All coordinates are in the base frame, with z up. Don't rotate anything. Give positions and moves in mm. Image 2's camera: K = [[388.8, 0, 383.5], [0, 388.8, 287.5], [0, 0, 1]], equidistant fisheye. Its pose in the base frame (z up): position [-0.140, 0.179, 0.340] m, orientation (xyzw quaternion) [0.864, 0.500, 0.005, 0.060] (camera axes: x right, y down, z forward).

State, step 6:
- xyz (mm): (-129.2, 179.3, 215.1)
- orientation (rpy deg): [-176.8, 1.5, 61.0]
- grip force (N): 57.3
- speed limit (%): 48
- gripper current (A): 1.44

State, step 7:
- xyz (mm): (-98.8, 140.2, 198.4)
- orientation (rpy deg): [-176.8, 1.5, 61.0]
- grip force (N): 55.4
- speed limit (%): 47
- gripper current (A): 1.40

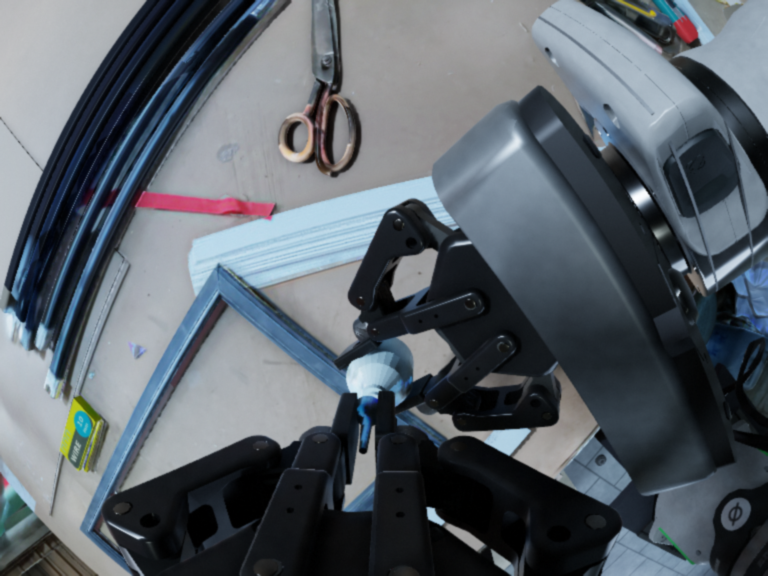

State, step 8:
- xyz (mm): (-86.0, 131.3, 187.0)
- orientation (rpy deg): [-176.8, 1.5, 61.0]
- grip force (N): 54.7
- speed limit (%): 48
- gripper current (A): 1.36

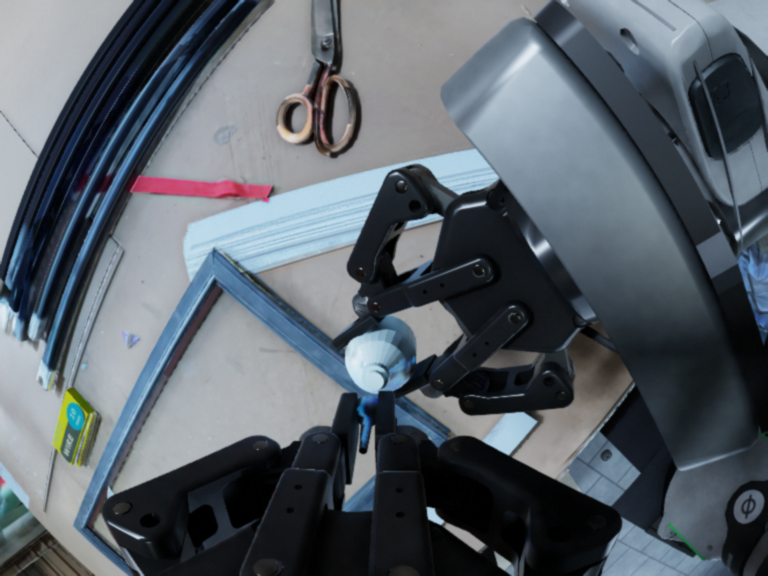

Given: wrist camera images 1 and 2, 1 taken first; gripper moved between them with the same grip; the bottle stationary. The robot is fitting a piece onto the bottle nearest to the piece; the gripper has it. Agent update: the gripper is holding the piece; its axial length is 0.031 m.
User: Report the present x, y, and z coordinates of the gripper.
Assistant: (-86.0, 131.3, 187.0)

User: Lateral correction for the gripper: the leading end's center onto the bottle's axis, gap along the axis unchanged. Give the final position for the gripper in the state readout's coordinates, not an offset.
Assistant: (-91.2, 135.8, 187.0)

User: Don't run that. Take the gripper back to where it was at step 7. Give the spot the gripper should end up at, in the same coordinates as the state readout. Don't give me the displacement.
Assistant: (-98.8, 140.2, 198.4)
